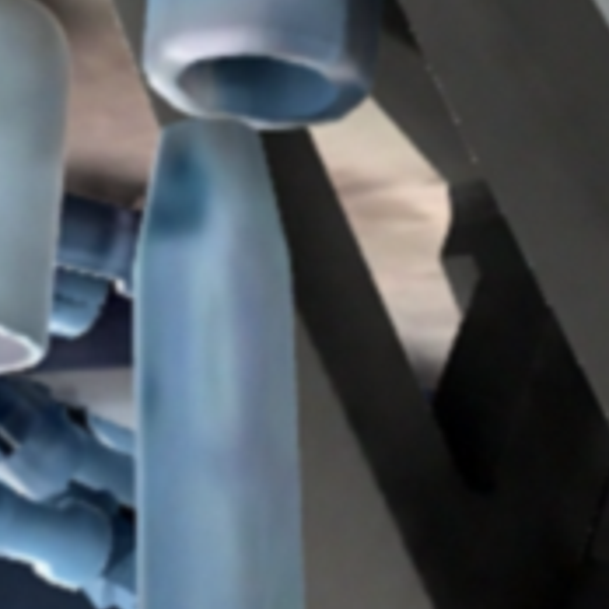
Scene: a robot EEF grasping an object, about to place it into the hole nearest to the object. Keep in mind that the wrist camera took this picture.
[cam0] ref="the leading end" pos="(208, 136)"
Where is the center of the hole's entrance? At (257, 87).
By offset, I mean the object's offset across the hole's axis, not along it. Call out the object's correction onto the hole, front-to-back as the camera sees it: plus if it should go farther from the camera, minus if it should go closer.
-3.9 mm
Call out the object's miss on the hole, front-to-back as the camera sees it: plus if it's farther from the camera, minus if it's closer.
+3.9 mm
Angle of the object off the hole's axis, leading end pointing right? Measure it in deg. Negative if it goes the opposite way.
-6.4
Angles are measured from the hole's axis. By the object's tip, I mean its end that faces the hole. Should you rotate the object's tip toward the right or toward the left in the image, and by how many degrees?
Toward the right, 6.4°
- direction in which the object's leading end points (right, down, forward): [-0.03, -0.98, 0.21]
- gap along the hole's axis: 2.2 mm
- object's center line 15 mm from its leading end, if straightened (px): (188, 352)
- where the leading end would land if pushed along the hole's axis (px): (211, 105)
